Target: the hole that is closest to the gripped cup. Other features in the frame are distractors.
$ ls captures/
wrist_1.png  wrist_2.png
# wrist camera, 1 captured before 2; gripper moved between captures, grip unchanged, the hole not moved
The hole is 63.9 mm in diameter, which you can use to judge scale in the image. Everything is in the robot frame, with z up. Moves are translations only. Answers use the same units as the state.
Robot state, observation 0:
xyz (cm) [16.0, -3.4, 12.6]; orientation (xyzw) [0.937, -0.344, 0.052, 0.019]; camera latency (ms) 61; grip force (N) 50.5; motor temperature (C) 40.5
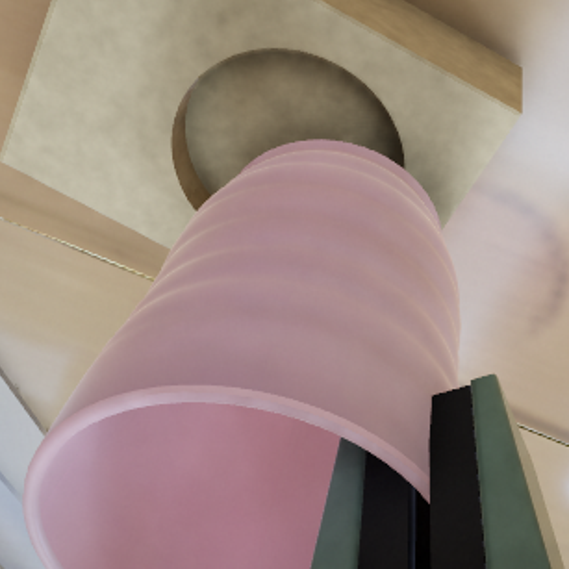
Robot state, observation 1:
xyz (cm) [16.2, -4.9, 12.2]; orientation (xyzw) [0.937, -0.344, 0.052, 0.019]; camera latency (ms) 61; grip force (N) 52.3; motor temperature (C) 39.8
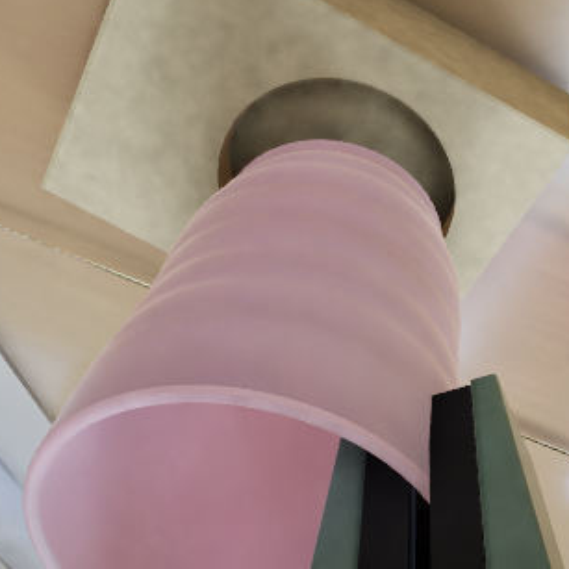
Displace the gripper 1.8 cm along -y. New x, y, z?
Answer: [16.2, -6.7, 12.2]
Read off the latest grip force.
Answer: 52.3 N
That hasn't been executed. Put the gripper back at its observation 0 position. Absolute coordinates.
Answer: [16.0, -3.4, 12.6]
